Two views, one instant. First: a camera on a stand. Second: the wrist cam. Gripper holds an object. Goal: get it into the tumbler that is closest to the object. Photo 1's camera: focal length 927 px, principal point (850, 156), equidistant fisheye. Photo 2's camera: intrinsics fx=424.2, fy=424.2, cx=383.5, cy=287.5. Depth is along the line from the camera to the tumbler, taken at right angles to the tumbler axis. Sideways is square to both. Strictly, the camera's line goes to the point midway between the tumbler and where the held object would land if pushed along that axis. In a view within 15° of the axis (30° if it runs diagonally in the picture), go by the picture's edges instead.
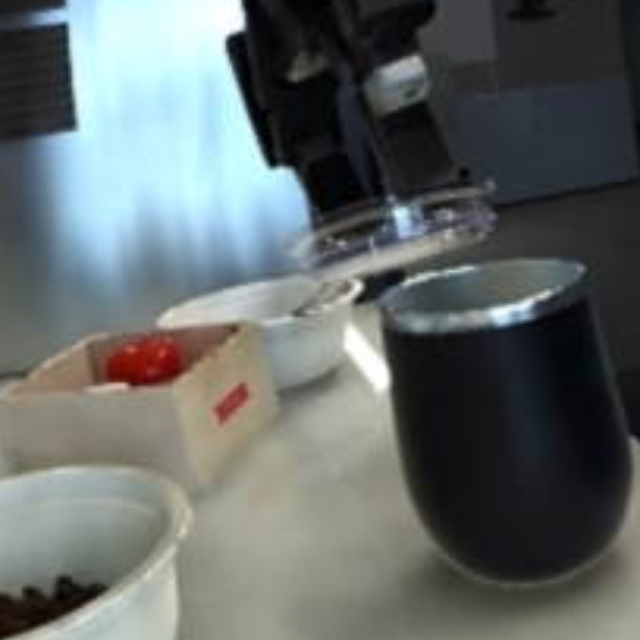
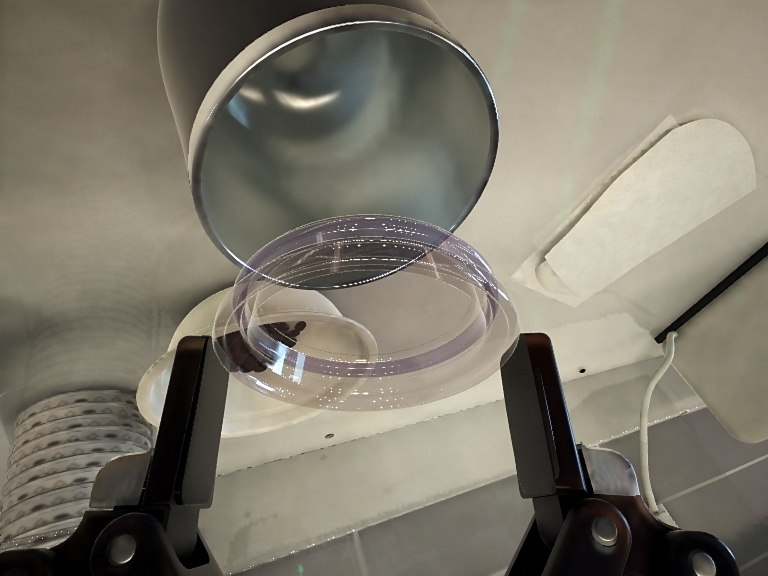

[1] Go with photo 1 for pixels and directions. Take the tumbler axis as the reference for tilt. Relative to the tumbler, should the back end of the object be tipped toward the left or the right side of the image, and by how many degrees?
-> Toward the right side, 7.5 degrees

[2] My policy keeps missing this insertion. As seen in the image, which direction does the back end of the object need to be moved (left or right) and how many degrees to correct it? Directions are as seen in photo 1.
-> Right, 7.5 degrees

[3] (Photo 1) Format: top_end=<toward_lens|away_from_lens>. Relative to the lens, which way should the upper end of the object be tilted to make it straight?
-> top_end=toward_lens

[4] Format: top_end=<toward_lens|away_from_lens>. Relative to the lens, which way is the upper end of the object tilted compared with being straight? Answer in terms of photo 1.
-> top_end=away_from_lens

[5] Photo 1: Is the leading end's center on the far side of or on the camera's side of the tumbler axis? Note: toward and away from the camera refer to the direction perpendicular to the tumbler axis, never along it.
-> camera's side

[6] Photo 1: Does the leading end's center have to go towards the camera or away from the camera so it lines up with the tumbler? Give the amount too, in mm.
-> 9 mm away

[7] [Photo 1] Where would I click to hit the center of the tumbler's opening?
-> (481, 284)

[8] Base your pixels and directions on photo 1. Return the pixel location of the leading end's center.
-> (402, 260)

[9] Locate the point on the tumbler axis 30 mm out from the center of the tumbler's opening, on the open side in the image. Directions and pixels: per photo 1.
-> (468, 202)

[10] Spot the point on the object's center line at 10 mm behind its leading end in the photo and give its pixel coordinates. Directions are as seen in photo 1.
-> (394, 232)

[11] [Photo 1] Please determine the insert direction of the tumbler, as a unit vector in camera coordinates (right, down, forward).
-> [0.09, 0.99, 0.12]

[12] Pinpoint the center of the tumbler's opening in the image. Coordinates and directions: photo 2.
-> (359, 190)

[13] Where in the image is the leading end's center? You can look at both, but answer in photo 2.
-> (367, 302)

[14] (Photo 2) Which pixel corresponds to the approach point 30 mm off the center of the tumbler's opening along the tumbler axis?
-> (400, 276)

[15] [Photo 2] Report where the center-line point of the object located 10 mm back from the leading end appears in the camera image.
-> (368, 332)

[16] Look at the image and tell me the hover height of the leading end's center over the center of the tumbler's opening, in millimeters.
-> 15

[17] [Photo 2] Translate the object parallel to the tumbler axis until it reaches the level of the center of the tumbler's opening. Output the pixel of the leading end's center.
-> (352, 265)

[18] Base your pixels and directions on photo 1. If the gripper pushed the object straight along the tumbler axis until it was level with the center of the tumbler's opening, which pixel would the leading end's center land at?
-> (410, 301)
